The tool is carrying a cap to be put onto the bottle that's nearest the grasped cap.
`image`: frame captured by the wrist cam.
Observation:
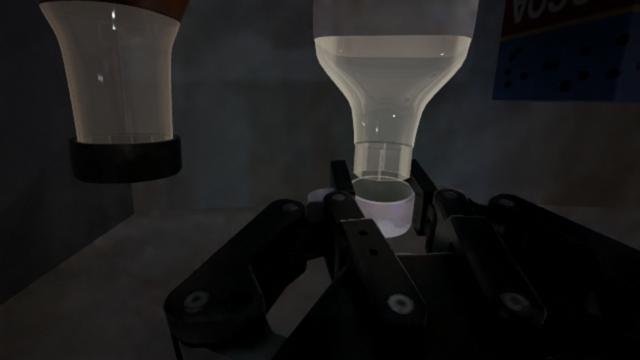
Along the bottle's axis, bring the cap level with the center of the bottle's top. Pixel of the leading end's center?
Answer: (381, 176)
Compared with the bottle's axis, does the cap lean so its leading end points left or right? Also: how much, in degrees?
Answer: 0 degrees
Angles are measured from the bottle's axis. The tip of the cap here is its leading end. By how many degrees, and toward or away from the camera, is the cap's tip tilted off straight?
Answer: 11 degrees, toward the camera.
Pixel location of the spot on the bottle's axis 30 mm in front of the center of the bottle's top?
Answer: (375, 237)
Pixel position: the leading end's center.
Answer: (380, 188)
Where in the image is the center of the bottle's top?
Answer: (381, 175)
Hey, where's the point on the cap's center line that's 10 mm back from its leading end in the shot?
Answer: (379, 208)
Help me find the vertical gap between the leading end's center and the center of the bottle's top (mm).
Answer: 6
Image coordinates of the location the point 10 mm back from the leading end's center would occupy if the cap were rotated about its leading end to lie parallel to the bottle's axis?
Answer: (378, 209)
